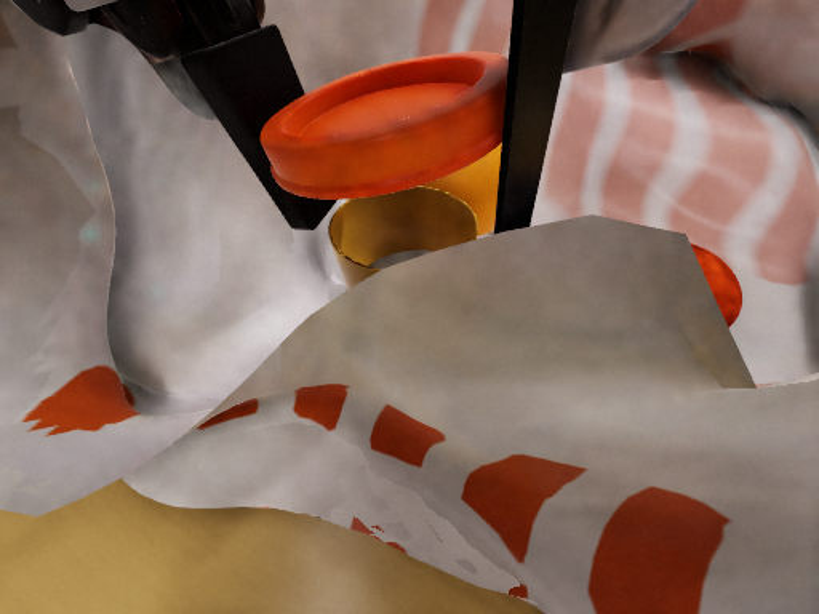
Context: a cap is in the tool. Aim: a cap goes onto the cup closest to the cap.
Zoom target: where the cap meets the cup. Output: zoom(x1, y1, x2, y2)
zoom(170, 0, 580, 410)
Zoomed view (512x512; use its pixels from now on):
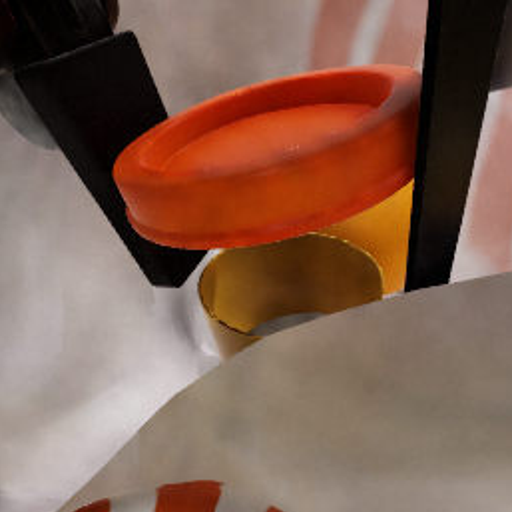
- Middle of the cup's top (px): [290, 275]
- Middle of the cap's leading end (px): [272, 169]
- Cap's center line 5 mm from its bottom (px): [264, 134]
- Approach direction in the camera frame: [0.03, 0.62, 0.78]
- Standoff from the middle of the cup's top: 24.2 mm
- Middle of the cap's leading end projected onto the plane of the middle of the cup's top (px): [282, 286]
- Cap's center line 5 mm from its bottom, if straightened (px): [269, 134]
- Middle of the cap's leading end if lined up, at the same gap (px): [283, 159]

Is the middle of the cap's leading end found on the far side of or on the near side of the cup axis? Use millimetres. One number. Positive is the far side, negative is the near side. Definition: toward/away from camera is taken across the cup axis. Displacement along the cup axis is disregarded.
-4.2

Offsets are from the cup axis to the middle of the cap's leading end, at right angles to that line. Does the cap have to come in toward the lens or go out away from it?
out

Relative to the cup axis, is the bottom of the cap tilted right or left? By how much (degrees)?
Right, 10°

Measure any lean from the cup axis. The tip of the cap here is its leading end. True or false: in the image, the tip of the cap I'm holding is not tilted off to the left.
True

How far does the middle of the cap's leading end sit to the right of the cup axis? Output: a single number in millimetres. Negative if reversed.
-2.1

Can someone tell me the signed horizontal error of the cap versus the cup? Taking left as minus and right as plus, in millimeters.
-2.1 mm
